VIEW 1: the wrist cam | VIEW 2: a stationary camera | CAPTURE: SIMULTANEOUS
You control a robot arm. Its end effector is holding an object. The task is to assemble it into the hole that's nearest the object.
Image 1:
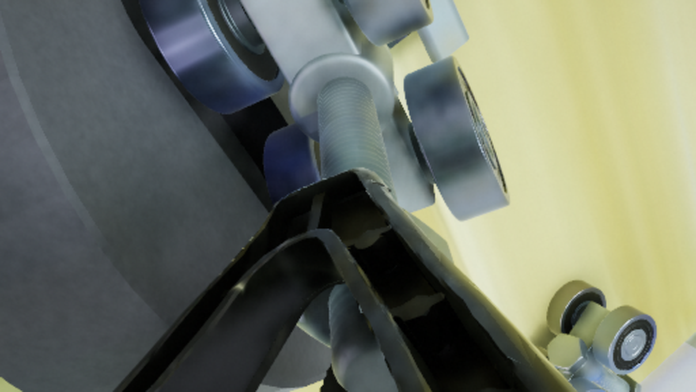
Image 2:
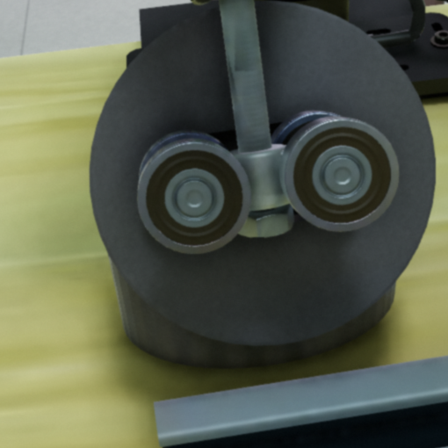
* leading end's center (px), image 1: (250, 124)
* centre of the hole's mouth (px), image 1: (237, 103)
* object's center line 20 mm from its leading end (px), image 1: (329, 90)
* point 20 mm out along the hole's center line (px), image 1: (314, 66)
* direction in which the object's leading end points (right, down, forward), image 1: [-0.89, 0.34, 0.29]
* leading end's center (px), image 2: (250, 168)
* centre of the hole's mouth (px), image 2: (263, 176)
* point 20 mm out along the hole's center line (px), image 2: (272, 183)
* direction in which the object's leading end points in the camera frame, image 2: [0.01, -0.10, 0.99]
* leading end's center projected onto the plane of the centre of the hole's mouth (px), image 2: (250, 168)
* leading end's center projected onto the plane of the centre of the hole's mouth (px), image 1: (245, 127)
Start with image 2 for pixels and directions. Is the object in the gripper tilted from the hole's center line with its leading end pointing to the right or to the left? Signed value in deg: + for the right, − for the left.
1
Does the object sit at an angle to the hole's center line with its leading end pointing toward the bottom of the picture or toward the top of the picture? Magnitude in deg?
1° up
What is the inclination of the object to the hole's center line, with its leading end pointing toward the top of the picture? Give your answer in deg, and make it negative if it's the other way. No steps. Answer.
1
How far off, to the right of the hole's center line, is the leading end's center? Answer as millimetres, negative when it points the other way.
-5
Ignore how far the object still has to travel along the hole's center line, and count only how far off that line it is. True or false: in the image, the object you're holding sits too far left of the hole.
True
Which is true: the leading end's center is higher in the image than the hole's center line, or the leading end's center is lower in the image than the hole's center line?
higher
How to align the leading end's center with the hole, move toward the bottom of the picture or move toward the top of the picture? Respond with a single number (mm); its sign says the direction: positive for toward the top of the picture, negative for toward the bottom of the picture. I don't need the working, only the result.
-3
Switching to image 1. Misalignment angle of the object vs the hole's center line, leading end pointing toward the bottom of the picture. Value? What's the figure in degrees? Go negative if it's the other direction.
-1
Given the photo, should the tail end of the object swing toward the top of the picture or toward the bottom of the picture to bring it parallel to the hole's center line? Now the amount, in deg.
1° up
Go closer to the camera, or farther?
Farther.
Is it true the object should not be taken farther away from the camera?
No
